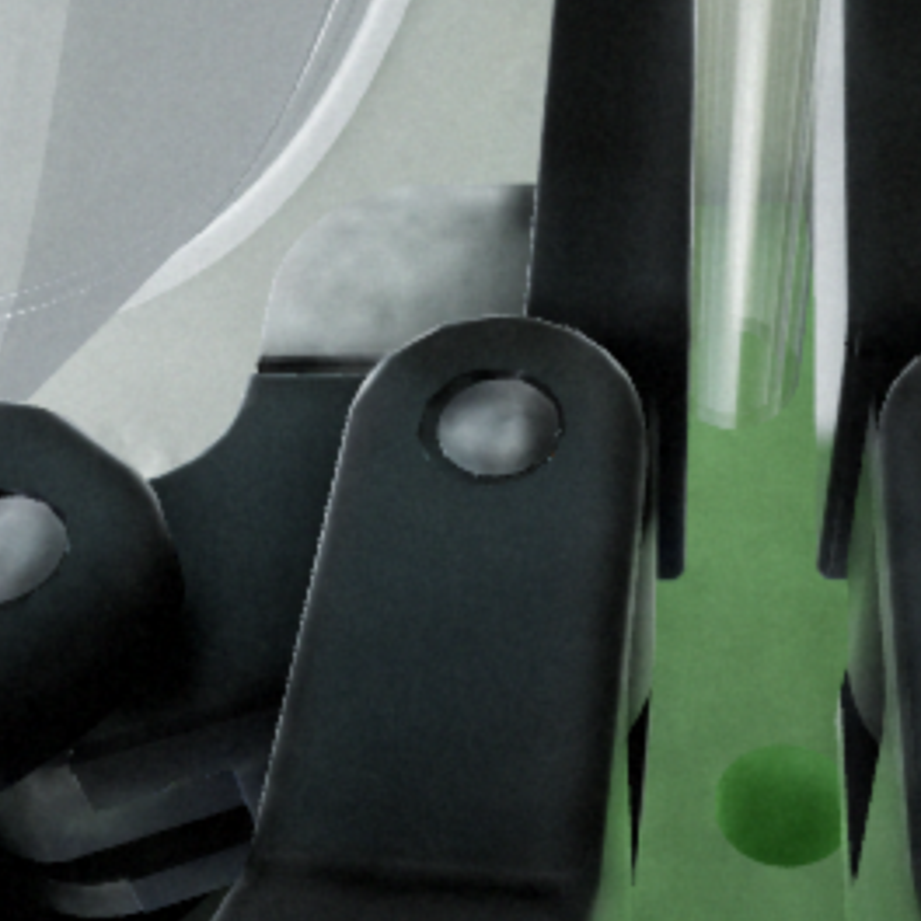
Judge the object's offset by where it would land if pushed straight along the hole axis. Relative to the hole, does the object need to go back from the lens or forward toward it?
Forward toward the lens, 22 mm.
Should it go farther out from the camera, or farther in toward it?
Farther in toward the camera, 22 mm.
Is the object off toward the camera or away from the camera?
away from the camera
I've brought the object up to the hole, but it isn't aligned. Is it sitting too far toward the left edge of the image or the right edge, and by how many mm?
The left edge, 6 mm
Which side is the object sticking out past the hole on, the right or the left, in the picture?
left
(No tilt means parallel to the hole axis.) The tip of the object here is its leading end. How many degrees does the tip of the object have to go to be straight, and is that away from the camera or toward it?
15°, toward the camera
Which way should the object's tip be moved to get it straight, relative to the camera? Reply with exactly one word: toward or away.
toward
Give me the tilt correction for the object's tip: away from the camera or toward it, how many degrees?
Toward the camera, 15°
